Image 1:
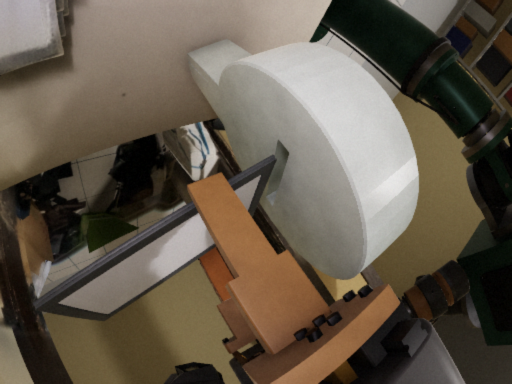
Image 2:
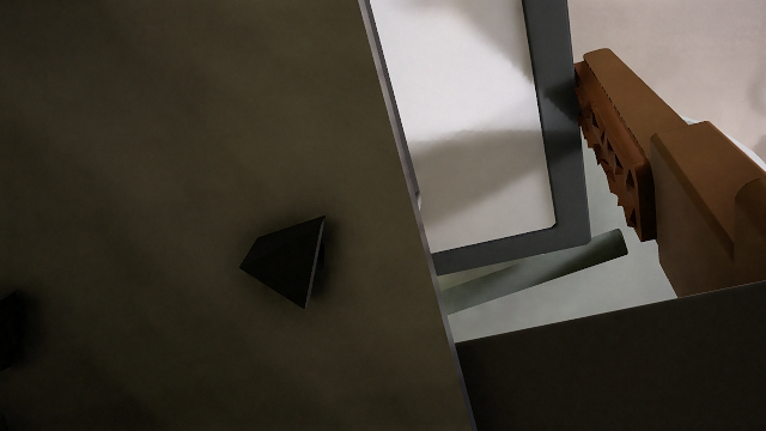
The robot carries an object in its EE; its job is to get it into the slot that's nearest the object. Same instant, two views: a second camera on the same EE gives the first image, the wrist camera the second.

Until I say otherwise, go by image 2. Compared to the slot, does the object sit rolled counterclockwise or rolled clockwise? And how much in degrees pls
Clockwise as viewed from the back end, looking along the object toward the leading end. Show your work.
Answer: Across its leading end, its midline runs from [290, 303] to [587, 239]
Matched to the slot, that would run from [290, 296] to [589, 246]
So it's rolled about 3° counterclockwise
Final answer: 3° counterclockwise

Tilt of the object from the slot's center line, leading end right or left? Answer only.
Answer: Left

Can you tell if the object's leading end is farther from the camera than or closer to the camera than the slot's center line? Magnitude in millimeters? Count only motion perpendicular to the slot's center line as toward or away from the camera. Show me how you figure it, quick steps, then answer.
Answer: Image 2: leading end at [432, 272], slot at [465, 295]
Image 1: leading end at [259, 195], slot at [274, 180]
Let g be the gap along the axis, d the offset away from image 2's camera, and s the offset to the right in image 2
s ≈ -2.9 mm
In image 2 it looks 7.9 mm out along the axis: 0.76 g + 0.65 d + 0.01 s = 7.9
In image 1 it looks 2.7 mm across the axis (down is positive): -0.75 d - 0.66 s = 2.7
Solving: g = 11.3 mm, d = -1.0 mm
Final answer: 1.0 mm closer

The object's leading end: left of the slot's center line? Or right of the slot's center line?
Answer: Left

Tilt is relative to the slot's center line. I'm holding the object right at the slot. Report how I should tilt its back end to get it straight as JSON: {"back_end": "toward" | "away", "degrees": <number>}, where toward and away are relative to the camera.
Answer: {"back_end": "away", "degrees": 12}

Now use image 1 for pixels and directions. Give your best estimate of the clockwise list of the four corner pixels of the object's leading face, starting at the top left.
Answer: [273, 154], [277, 158], [250, 222], [247, 218]

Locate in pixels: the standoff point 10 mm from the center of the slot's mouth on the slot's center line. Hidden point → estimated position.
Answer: [259, 189]

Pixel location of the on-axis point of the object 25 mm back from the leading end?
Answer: [223, 219]

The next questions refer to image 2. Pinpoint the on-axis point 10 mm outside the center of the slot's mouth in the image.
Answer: [444, 266]

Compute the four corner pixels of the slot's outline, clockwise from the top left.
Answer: [334, 328], [619, 227], [628, 254], [330, 354]

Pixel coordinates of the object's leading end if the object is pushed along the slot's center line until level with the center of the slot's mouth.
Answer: [456, 305]

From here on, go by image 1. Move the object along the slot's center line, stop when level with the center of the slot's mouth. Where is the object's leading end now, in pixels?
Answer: [276, 185]
